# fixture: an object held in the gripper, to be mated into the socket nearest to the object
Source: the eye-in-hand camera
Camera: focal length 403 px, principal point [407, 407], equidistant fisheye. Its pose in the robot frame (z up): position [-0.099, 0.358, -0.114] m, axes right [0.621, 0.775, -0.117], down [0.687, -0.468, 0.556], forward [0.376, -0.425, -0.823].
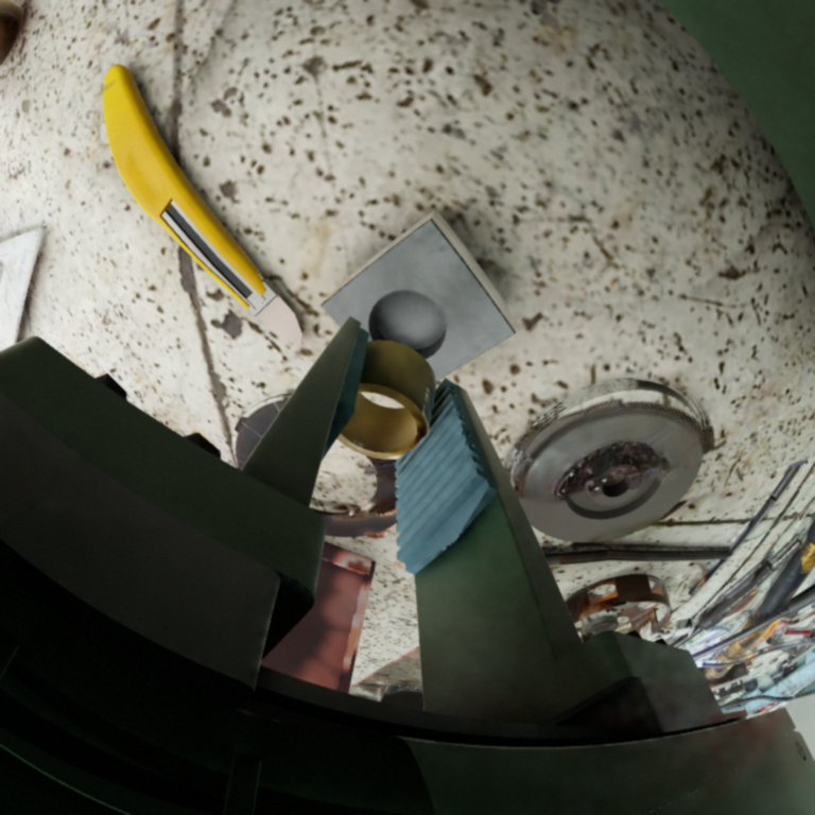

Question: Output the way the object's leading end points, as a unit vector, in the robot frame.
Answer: [-0.09, 0.15, -0.99]

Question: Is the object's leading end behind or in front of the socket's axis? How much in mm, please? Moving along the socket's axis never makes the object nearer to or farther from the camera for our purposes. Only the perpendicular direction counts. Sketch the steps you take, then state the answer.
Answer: Leading end at [388, 380], socket at [407, 327]
Gap along the axis ≈ 36.6 mm
Pushed straight in, it lands at [405, 327]
Its miss has a component of 0.9 px away from the viewer
Scale that way ≈ 2.62 px/mm
Offset = 0.9 / 2.62 = 0.3 mm
So: behind, 0.3 mm

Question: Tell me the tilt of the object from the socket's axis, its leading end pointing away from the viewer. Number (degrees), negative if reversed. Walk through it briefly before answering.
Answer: Leading end at [388, 380]
10 mm back along its center line: [380, 405]
If it were straight, that would be at [382, 400]
The difference has a component of 5.6 px away from the viewer
At about 3.28 px/mm, that's 5.6 / 3.28 = 1.7 mm
Its tail end leans asin(1.7 / 10) = 10° that way, so its leading end points toward the viewer
So: -10

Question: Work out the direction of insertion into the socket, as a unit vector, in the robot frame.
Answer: [0.00, 0.00, -1.00]

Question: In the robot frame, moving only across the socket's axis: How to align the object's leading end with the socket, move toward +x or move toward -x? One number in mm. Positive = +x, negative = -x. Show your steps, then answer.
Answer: Move to the right ≈ 0.6 mm, along [0.82, 0.58, 0.00]
Move away from the viewer ≈ -0.3 mm, along [0.58, -0.82, 0.00]
x: 0.6 × 0.82 + -0.3 × 0.58 = 0.3 mm
So: 0.3
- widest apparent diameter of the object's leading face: 96 px
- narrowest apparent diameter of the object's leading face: 71 px
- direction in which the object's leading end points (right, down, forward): [0.17, -0.68, 0.71]
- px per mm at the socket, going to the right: 2.9
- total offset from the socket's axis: 0.7 mm
